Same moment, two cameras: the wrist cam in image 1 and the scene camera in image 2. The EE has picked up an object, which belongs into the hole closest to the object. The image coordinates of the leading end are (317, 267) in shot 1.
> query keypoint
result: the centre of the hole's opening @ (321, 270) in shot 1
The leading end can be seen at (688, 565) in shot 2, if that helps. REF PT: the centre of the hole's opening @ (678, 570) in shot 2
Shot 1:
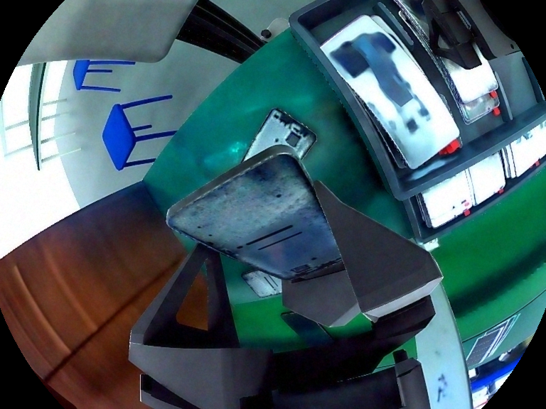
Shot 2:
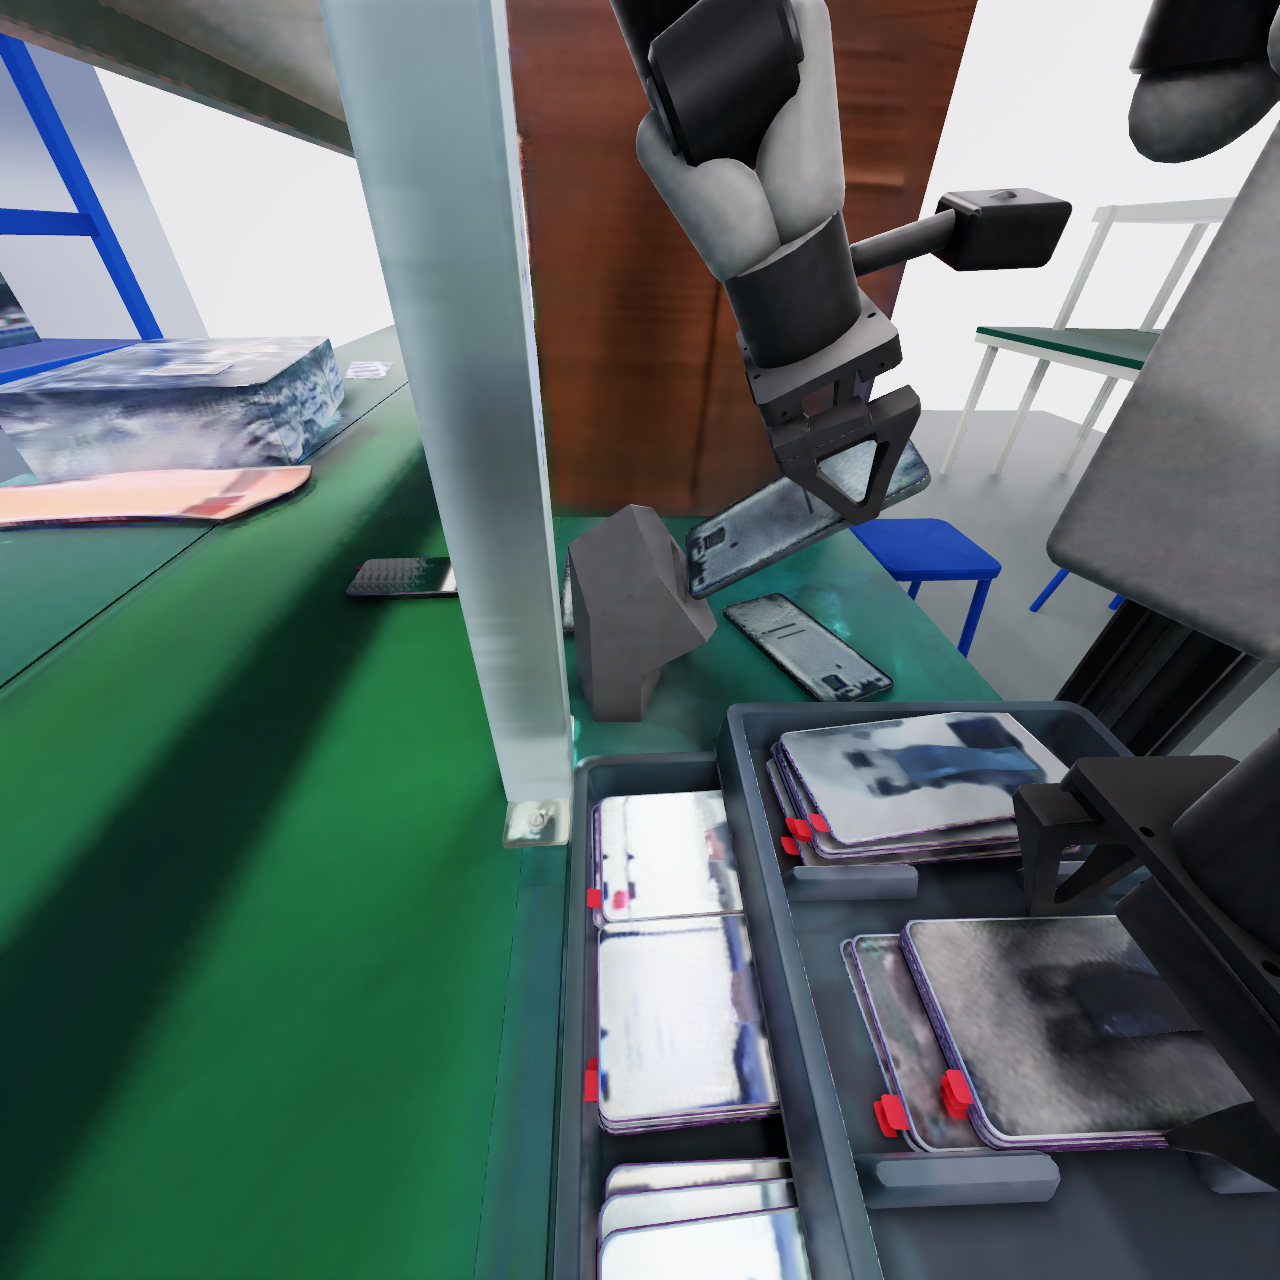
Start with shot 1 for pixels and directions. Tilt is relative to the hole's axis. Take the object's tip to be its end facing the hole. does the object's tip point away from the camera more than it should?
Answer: yes
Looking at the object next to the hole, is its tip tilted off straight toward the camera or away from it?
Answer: Its tip is tilted off away from the camera.
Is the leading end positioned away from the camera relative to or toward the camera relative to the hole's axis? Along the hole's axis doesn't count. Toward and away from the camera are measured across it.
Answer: away
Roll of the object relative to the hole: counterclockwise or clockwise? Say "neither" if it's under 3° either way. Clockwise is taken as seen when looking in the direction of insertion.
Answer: counterclockwise
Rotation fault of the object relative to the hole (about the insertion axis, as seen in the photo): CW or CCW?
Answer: CCW
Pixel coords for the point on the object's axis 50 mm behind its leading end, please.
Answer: (301, 256)
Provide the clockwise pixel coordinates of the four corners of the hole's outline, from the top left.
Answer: (290, 273), (355, 255), (357, 266), (291, 283)
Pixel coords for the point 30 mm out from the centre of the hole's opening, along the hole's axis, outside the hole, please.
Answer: (309, 264)
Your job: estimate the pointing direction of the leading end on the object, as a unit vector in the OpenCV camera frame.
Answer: [0.46, 0.48, 0.75]
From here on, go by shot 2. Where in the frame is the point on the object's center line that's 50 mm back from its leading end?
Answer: (747, 534)
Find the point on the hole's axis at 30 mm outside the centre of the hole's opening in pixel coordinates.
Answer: (712, 550)
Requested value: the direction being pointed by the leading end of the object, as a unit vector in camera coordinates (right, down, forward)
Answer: [-0.79, 0.38, 0.48]
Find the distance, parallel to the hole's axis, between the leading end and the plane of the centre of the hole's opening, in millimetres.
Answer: 8 mm
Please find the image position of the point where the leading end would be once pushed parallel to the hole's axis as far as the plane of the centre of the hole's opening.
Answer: (679, 571)
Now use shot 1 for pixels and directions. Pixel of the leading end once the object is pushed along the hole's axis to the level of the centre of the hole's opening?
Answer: (320, 269)
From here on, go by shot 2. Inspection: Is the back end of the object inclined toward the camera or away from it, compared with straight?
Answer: The back end is inclined 9° toward the camera.
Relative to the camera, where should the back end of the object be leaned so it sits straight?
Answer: Away from the camera
